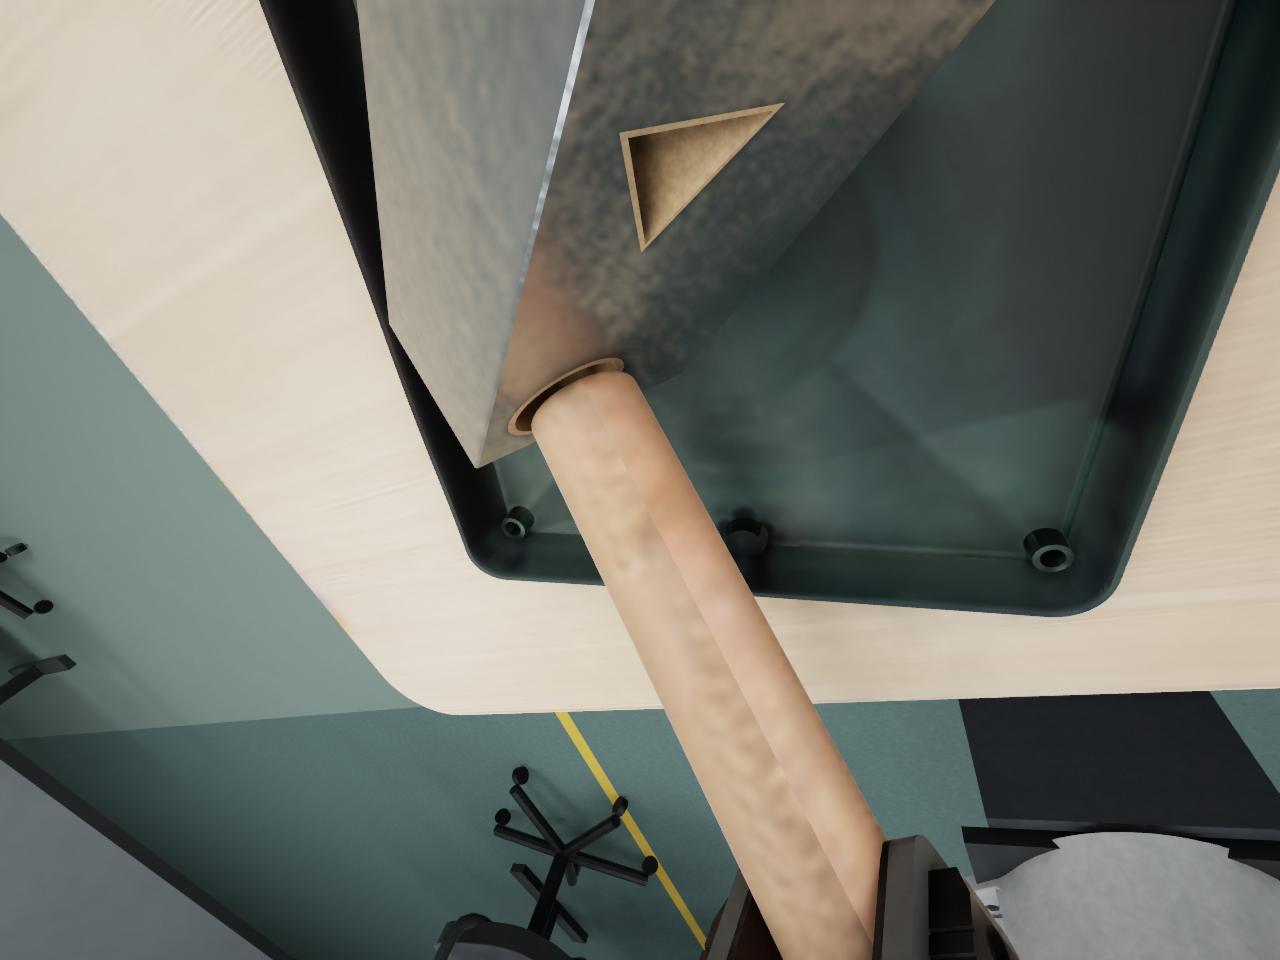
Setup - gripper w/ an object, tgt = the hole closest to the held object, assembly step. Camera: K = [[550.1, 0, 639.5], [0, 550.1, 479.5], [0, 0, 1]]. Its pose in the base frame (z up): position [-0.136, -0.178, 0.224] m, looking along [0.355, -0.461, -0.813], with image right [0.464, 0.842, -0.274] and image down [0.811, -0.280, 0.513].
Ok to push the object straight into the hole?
Not yet. Tilt the object's back end 5 degrees right and 9 degrees away from the camera, pivoting on its leading end. Shift the object 2.5 mm left. Then guide it straight in.
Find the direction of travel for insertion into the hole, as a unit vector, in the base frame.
[-0.89, -0.26, -0.37]
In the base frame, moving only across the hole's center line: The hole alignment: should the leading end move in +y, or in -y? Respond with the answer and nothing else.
-y
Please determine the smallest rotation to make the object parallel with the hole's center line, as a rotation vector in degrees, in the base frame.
[-2, 10, -1]
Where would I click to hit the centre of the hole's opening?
[567, 398]
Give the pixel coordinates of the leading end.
[583, 404]
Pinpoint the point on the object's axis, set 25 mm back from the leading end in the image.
[627, 491]
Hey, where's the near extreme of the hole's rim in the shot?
[556, 382]
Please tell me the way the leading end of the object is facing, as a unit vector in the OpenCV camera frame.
[-0.45, -0.86, 0.25]
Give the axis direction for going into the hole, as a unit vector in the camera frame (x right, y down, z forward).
[-0.53, -0.84, 0.10]
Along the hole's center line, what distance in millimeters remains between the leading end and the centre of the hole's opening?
3.3 mm
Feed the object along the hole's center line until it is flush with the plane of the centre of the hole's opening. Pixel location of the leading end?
[576, 393]
